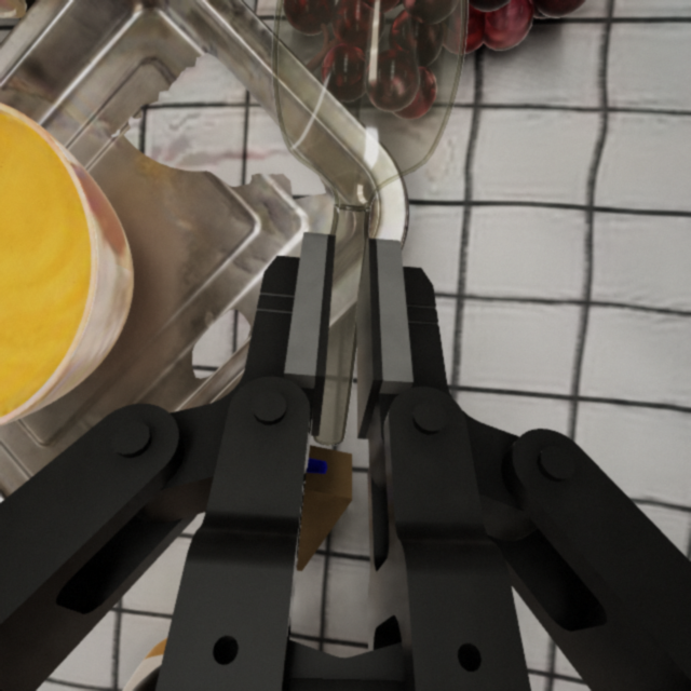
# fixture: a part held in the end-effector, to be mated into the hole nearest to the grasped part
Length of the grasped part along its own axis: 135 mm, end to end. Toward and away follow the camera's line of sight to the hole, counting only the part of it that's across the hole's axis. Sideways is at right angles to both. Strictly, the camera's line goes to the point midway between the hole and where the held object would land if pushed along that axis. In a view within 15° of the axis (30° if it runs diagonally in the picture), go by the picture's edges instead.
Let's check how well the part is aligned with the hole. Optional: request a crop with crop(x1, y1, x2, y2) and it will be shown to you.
crop(250, 360, 400, 510)
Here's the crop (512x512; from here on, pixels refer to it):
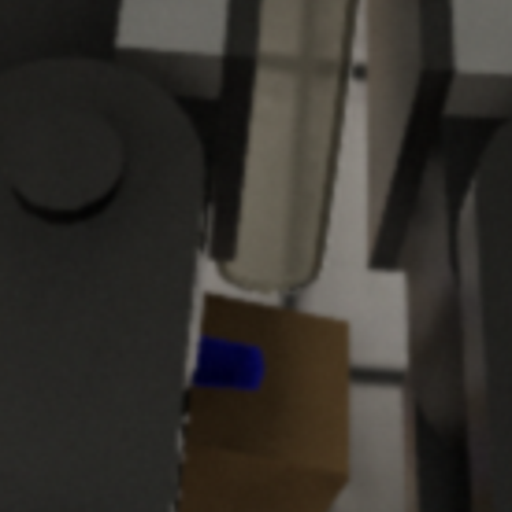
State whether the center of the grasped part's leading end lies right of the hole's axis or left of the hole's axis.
right
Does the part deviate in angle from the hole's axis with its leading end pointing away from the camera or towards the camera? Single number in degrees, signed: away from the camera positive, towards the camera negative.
7
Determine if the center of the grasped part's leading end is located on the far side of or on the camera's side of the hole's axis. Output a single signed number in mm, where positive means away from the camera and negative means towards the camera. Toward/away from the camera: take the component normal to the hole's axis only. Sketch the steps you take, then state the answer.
Leading end at [266, 292], hole at [186, 357]
Gap along the axis ≈ 0.7 mm
Pushed straight in, it lands at [264, 296]
Its miss has a component of 90.8 px away from the camera
Scale that way ≈ 8.73 px/mm
Offset = 90.8 / 8.73 = 10.4 mm
So: 10.4
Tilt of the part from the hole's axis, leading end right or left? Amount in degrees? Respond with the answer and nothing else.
right, 13°
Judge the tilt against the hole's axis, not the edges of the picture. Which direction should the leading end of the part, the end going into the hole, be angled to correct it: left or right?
left
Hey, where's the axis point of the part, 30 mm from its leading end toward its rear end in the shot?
[285, 87]
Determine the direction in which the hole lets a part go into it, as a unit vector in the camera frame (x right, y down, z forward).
[-0.33, 0.69, 0.64]
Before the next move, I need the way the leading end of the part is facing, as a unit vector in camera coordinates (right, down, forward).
[-0.08, 0.72, 0.69]
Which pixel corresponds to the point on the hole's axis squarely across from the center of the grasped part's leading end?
[188, 353]
